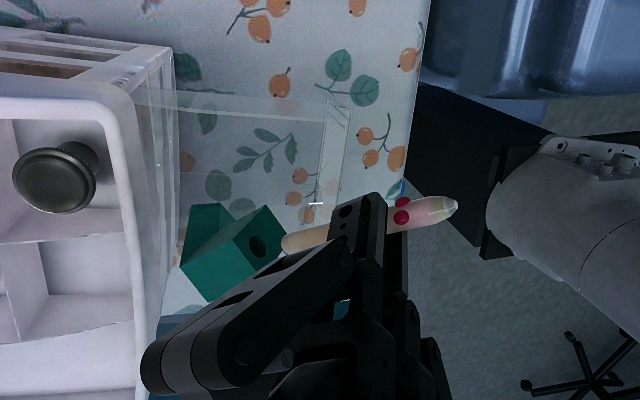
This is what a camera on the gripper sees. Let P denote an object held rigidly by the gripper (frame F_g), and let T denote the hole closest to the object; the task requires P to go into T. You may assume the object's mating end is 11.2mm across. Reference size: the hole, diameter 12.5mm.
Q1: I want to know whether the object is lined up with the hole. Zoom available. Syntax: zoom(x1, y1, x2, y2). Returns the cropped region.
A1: zoom(220, 170, 350, 300)
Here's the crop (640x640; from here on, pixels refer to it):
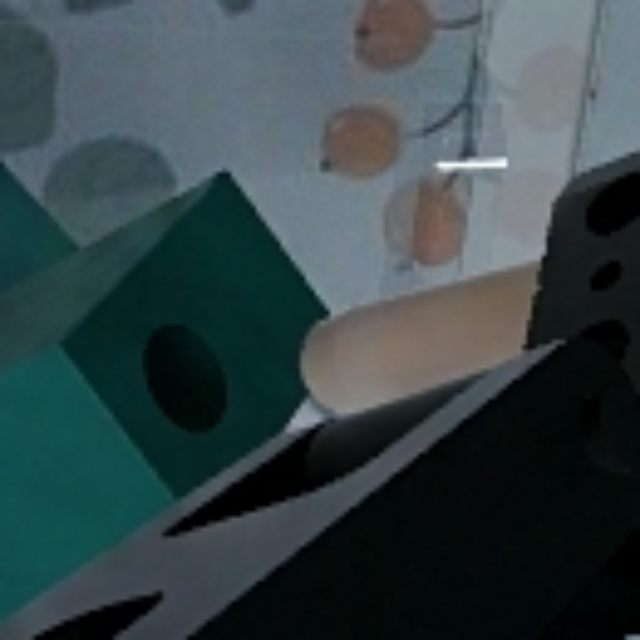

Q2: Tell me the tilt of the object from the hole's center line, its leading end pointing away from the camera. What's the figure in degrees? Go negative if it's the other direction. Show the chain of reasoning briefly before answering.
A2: If it were straight, the object would be seen about 54° from end-on
It's seen about 47° from end-on
Its rear end leans 54 - 47 = 7° toward the camera, so its leading end points away from the camera
=> 7

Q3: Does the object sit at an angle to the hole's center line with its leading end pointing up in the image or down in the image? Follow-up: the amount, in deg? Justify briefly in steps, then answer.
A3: Leading end at (315, 370)
20 mm back along its center line: (458, 336)
If it were straight, that would be at (460, 302)
The difference has a component of 29.0 px down in the image
At about 9.95 px/mm, that's 29.0 / 9.95 = 2.9 mm
Its rear end leans asin(2.9 / 20) = 8° that way, so its leading end points up in the image
=> Up, 8 deg

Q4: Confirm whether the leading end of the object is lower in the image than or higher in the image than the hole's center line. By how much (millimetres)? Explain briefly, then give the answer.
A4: Leading end at (315, 370), hole at (186, 377)
Gap along the axis ≈ 14.8 mm
Pushed straight in, it lands at (216, 416)
Its miss has a component of 47.6 px down in the image
Scale that way ≈ 9.11 px/mm
Offset = 47.6 / 9.11 = 5.2 mm
=> Lower, 5.2 mm
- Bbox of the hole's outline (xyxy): [143, 324, 226, 432]
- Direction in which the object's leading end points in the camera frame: [-0.77, 0.24, 0.59]
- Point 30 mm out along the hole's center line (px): (393, 277)
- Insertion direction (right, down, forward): [-0.78, 0.40, 0.48]
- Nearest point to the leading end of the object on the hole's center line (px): (284, 330)
